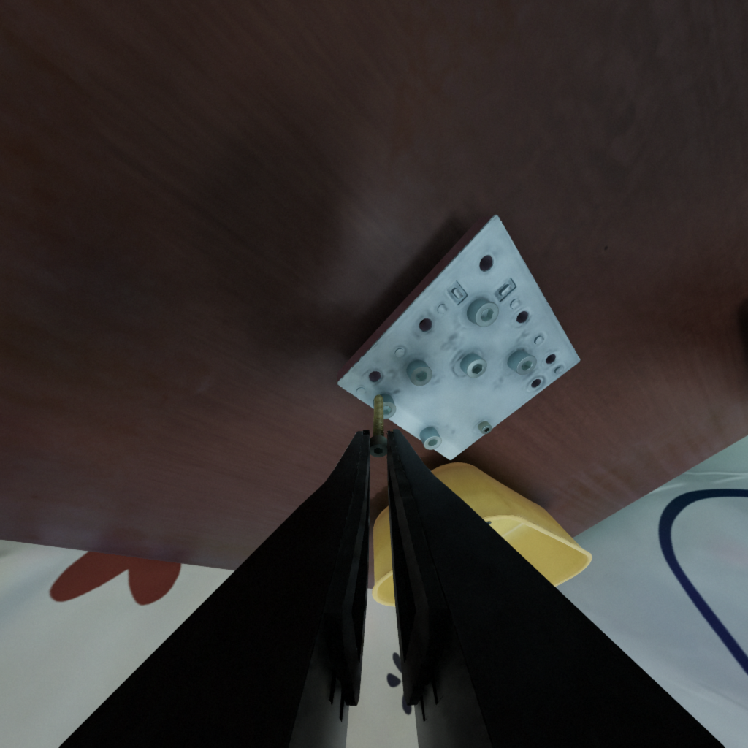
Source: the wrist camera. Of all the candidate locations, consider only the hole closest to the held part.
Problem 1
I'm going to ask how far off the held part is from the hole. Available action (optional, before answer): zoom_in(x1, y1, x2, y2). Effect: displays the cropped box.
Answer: zoom_in(330, 340, 440, 450)
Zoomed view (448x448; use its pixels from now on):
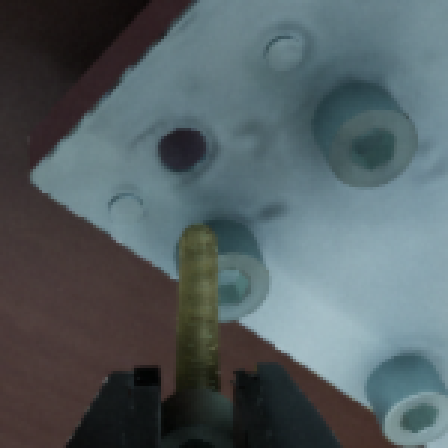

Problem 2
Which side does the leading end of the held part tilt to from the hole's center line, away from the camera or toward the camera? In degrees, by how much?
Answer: toward, 1.3 degrees

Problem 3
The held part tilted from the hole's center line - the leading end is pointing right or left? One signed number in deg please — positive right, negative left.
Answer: 10.7

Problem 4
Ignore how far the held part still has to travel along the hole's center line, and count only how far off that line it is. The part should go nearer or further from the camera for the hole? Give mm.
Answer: Nearer, 7 mm.

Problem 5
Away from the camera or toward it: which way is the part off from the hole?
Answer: away
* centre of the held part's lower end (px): (199, 234)
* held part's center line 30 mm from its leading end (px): (197, 412)
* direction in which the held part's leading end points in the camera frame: [0.02, -0.55, 0.84]
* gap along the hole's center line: 0.010 m
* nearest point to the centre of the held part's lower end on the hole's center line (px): (195, 189)
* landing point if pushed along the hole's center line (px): (186, 192)
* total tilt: 10.8 degrees
